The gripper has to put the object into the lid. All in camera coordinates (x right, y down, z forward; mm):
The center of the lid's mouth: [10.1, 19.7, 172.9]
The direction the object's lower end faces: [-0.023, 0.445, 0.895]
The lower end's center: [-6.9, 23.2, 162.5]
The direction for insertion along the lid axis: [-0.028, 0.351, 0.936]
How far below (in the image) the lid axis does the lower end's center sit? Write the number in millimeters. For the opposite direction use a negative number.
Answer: 7

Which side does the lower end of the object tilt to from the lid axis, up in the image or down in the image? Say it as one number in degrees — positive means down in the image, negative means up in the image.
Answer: 6

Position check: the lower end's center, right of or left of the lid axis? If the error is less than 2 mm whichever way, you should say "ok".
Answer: left
